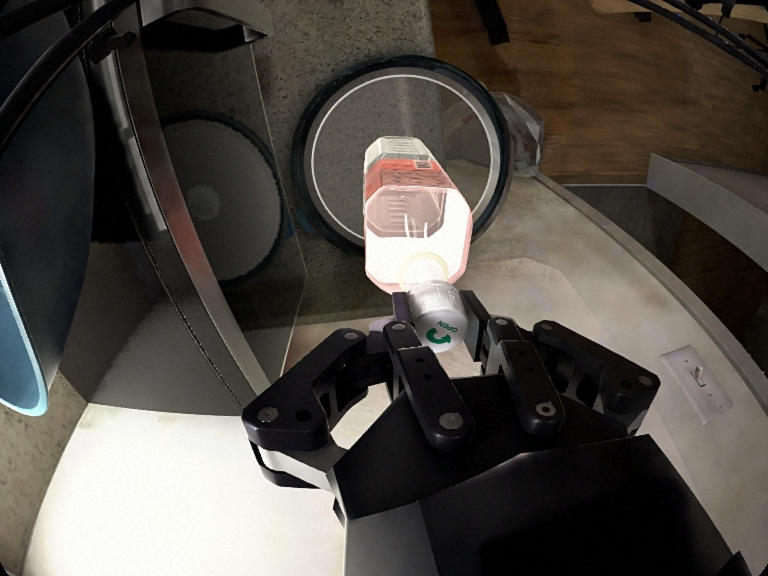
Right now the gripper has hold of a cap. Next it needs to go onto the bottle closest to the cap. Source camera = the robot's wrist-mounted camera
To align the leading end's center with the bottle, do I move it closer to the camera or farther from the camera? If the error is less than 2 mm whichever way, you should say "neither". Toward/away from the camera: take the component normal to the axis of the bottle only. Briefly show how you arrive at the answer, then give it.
Leading end at [430, 303], bottle at [428, 295]
Gap along the axis ≈ 12.3 mm
Pushed straight on, it lands at [427, 289]
Its miss has a component of 5.6 px closer to the camera
Scale that way ≈ 1.4 px/mm
Offset = 5.6 / 1.4 = 4.0 mm
Answer: farther
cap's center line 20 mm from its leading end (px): [436, 328]
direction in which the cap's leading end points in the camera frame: [-0.04, -0.57, 0.82]
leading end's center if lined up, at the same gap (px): [431, 308]
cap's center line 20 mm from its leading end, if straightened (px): [436, 328]
